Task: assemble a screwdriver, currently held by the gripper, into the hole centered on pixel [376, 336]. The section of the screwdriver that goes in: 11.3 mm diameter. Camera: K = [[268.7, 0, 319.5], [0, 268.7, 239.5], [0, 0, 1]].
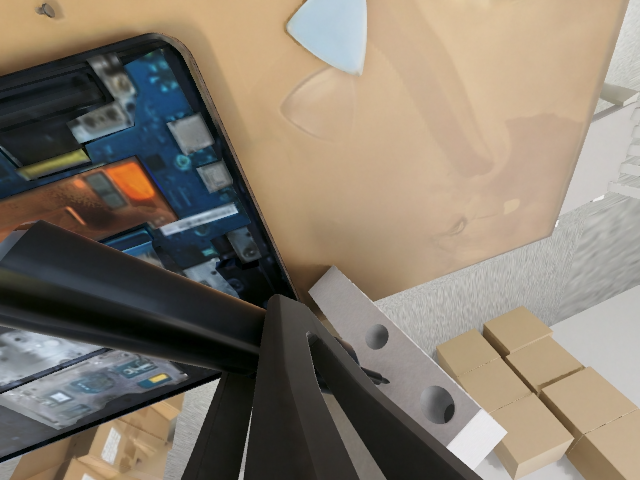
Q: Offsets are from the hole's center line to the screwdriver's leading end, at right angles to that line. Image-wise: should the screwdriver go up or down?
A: Up

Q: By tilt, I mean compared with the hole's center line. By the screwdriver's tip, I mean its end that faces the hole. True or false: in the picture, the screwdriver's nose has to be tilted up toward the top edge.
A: False

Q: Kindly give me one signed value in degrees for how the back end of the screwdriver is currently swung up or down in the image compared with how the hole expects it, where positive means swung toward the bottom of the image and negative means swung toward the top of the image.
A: +8°

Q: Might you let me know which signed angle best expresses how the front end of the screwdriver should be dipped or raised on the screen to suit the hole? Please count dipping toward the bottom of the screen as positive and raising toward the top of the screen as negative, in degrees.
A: +8°

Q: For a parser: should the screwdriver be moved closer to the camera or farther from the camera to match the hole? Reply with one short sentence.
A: It should be moved farther from the camera.
